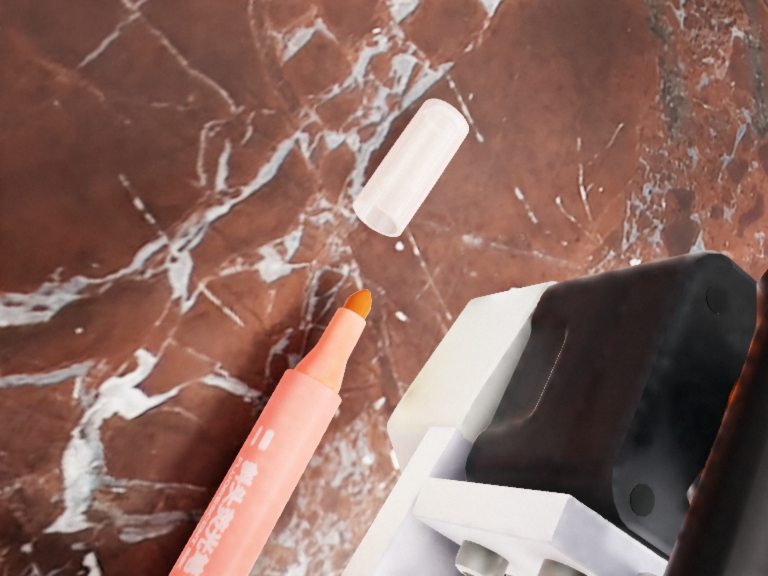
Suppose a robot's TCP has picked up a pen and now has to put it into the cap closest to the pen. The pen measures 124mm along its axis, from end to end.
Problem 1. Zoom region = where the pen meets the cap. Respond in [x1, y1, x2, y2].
[240, 160, 480, 400]
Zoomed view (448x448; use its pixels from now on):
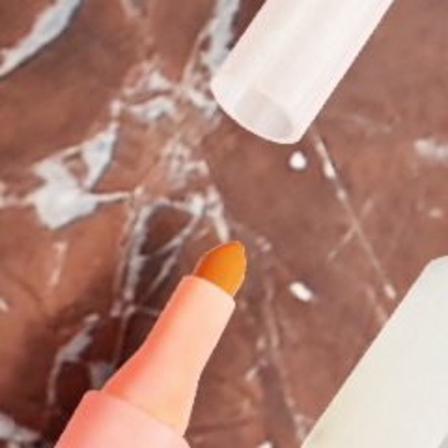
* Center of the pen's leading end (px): (234, 245)
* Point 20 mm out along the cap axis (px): (177, 225)
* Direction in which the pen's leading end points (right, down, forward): [0.45, -0.83, 0.33]
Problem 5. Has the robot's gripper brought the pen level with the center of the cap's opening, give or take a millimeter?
No
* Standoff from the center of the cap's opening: 18.8 mm
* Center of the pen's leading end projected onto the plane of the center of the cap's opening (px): (307, 135)
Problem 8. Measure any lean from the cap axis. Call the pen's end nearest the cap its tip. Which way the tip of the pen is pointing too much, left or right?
It points too much to the left.
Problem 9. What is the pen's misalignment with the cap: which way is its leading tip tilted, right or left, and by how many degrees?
Left, 4.2 degrees
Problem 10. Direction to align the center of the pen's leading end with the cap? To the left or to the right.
Left
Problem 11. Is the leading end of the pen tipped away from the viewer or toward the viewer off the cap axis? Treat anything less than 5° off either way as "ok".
ok
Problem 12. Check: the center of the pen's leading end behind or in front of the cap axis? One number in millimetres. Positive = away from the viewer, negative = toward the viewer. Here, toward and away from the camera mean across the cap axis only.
-2.5
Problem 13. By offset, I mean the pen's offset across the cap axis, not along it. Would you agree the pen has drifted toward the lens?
Yes
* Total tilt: 4.4°
